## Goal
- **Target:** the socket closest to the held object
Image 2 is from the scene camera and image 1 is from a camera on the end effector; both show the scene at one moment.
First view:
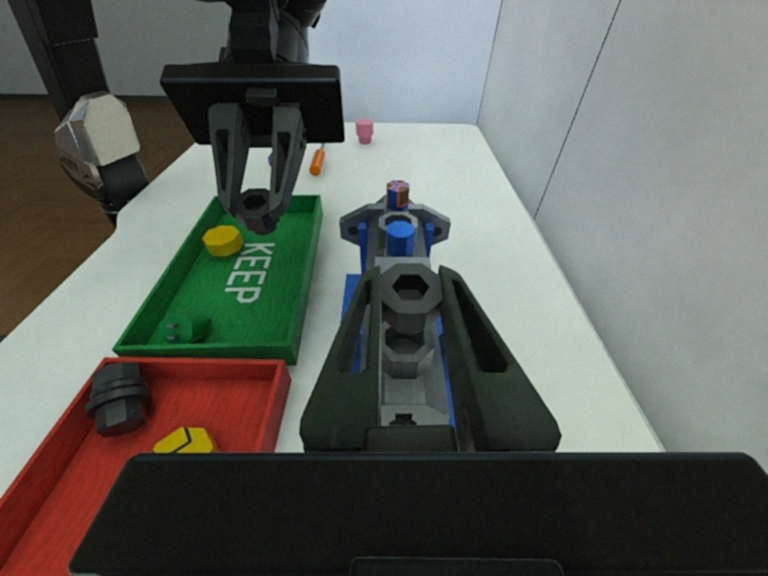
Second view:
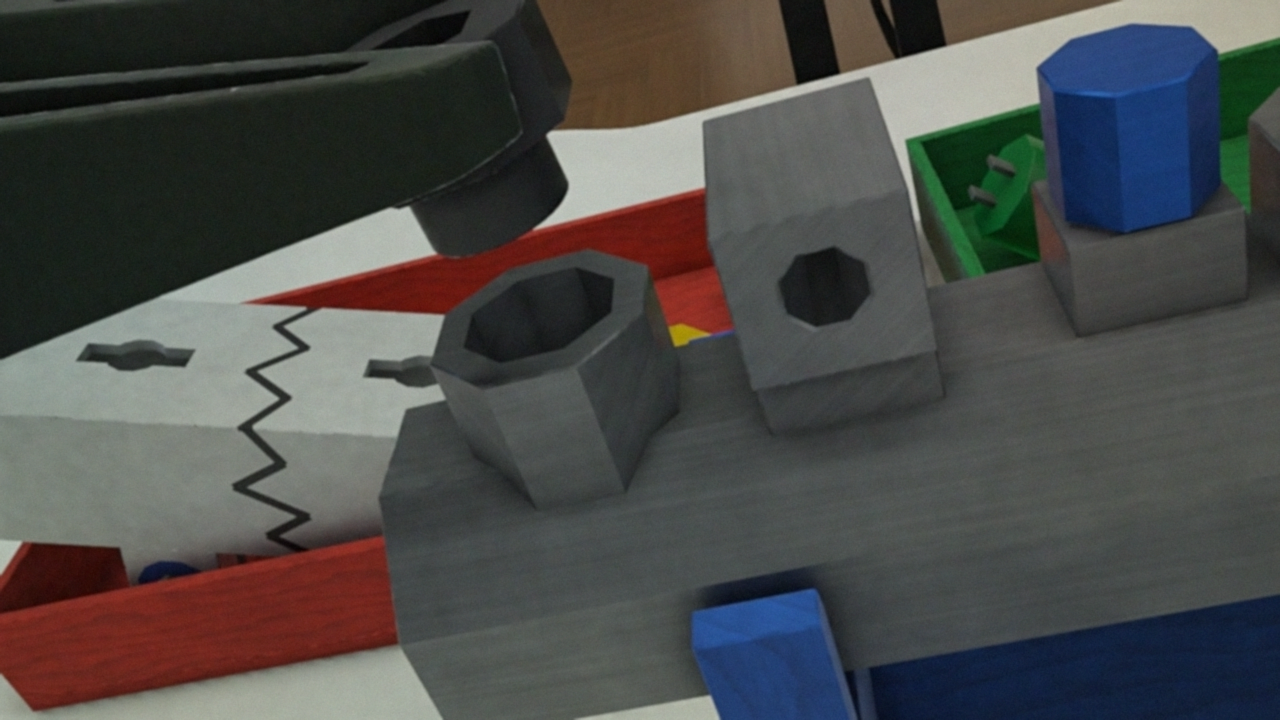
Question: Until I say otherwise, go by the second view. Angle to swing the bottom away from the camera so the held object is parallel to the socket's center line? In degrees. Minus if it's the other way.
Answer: +2
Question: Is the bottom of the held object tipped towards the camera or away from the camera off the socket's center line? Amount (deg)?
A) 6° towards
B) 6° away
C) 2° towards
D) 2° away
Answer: C
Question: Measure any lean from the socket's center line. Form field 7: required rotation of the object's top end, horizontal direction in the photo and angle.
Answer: Right, 5°
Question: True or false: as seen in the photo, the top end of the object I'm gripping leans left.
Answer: True
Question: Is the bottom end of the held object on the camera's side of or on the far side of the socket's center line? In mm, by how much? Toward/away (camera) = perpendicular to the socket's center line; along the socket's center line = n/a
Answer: Camera's side, 1 mm
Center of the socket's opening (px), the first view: (404, 337)
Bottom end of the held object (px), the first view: (407, 318)
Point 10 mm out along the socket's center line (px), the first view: (405, 323)
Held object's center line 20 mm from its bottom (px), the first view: (410, 288)
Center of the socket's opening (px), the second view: (539, 313)
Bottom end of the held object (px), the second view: (500, 215)
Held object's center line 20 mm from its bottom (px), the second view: (416, 51)
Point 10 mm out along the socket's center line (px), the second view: (510, 240)
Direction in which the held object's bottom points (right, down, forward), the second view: [0.37, 0.78, 0.51]
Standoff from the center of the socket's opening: 14 mm
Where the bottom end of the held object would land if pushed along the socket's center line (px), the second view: (540, 314)
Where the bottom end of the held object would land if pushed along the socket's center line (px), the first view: (405, 337)
